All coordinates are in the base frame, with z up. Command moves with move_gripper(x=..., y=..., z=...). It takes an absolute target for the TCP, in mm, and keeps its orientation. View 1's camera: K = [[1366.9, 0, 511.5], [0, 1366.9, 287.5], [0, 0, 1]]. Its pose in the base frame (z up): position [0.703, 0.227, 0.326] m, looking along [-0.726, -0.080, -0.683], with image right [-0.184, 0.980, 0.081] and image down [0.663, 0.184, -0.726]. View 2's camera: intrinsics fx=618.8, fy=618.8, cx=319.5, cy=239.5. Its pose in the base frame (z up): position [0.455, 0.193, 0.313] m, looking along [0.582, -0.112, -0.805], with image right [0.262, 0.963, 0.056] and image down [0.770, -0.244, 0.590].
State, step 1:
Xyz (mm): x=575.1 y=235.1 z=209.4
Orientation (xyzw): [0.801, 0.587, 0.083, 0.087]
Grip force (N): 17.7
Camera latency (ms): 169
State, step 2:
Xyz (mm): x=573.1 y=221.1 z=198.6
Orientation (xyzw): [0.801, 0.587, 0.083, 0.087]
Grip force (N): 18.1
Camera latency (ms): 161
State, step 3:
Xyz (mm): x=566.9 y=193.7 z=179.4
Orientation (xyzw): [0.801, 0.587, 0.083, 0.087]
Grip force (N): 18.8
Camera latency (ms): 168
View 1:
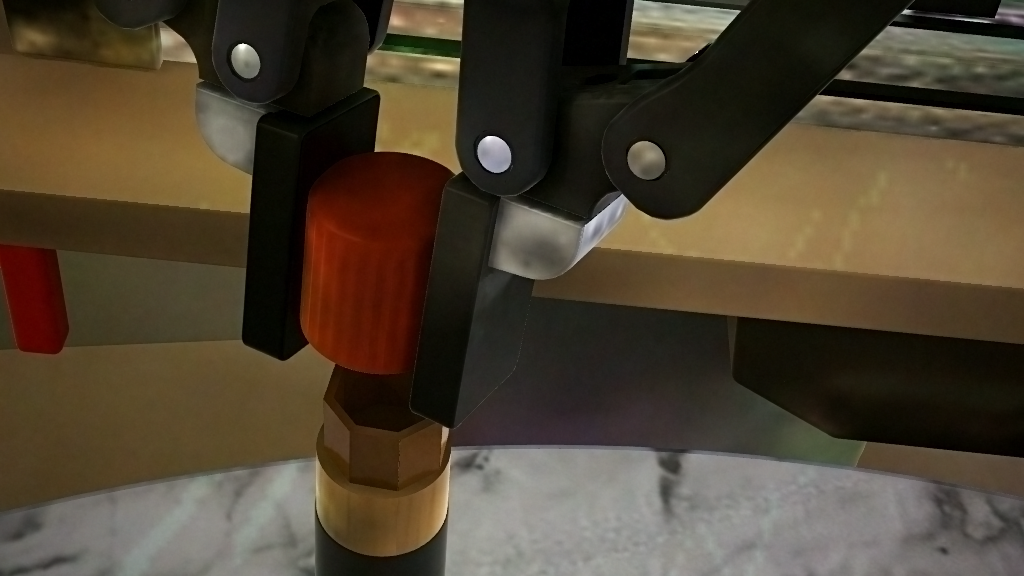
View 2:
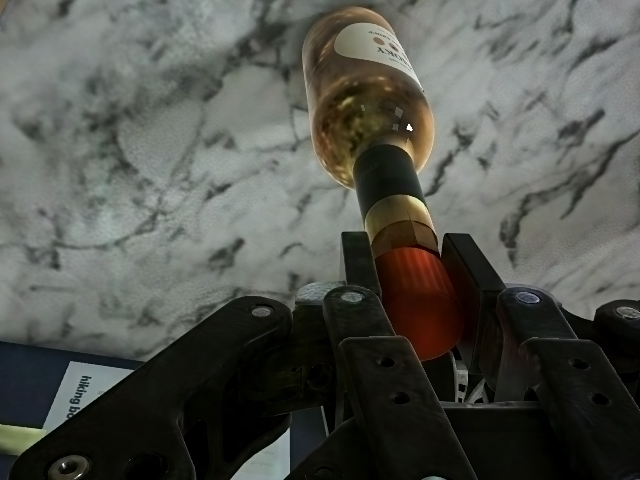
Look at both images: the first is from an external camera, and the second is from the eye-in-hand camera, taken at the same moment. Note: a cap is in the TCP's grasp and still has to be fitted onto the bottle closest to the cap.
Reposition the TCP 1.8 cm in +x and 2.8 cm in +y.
move_gripper(x=584.9, y=221.7, z=179.4)
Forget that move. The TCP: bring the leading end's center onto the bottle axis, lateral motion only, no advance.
move_gripper(x=571.4, y=196.3, z=179.4)
